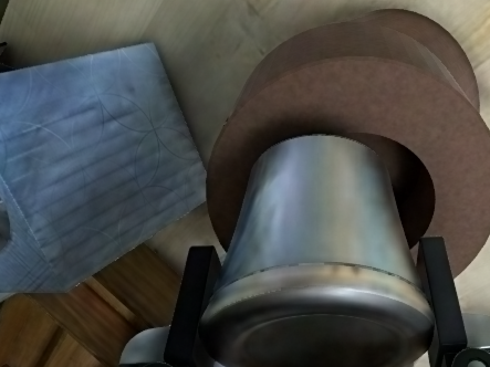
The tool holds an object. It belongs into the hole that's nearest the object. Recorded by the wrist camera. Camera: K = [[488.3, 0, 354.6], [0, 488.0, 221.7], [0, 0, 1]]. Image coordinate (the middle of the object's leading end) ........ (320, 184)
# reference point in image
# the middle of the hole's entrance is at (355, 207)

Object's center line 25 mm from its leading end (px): (320, 243)
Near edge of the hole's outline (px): (355, 131)
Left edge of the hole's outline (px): (275, 208)
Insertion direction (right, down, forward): [-0.04, -0.54, 0.84]
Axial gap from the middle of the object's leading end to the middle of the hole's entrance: 12.2 mm
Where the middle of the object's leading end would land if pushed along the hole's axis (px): (321, 168)
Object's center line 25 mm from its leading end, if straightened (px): (318, 222)

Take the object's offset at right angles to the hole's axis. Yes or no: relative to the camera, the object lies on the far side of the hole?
No

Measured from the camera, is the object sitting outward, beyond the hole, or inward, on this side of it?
Inward

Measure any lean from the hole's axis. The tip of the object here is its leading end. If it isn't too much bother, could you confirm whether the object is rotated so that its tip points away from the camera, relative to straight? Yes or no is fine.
No

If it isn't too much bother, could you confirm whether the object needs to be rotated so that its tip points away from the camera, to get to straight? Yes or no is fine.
Yes

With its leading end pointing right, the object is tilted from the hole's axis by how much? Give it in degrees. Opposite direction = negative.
-0.4

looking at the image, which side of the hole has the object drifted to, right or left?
left
